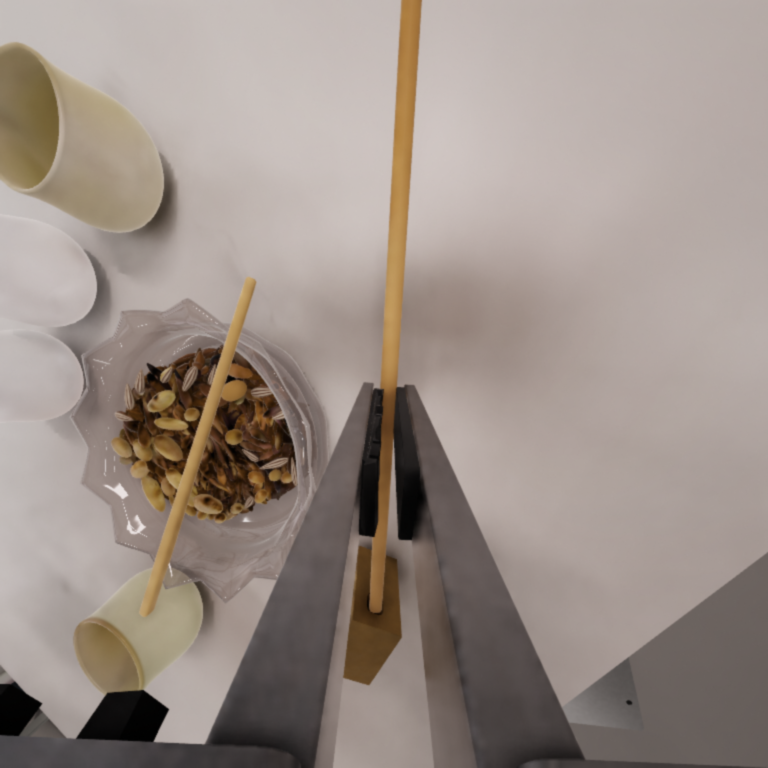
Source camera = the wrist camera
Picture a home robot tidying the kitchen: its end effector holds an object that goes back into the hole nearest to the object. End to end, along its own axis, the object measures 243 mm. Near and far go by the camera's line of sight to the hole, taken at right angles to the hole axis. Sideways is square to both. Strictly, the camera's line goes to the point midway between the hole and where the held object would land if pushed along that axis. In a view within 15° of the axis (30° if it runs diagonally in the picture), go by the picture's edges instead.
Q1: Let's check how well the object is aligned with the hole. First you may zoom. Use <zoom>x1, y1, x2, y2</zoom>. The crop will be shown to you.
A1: <zoom>350, 560, 450, 660</zoom>
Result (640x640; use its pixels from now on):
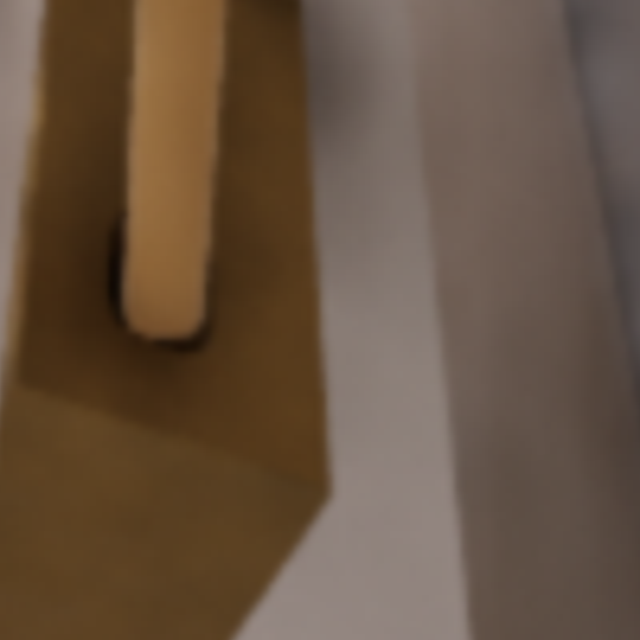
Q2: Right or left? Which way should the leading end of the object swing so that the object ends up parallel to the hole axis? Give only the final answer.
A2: Left
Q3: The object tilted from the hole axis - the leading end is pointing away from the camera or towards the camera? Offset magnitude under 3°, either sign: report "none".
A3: Away
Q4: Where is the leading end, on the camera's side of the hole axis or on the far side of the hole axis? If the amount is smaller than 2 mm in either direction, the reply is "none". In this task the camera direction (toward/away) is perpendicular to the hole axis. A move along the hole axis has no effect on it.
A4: Camera's side
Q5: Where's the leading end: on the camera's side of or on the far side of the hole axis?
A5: Camera's side
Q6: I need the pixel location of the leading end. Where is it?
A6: [163, 296]
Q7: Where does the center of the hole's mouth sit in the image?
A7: [161, 278]
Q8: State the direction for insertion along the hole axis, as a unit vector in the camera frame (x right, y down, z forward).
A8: [-0.42, 0.88, 0.23]
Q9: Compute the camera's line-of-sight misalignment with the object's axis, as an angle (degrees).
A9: 28
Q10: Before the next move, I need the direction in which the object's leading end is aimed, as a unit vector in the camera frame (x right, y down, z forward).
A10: [-0.05, 0.94, 0.34]
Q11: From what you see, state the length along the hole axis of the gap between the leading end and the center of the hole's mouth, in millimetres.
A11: 2.0
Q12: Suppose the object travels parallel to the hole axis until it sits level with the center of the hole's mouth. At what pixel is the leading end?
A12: [154, 311]
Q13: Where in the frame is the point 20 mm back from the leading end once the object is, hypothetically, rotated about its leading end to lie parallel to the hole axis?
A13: [262, 135]
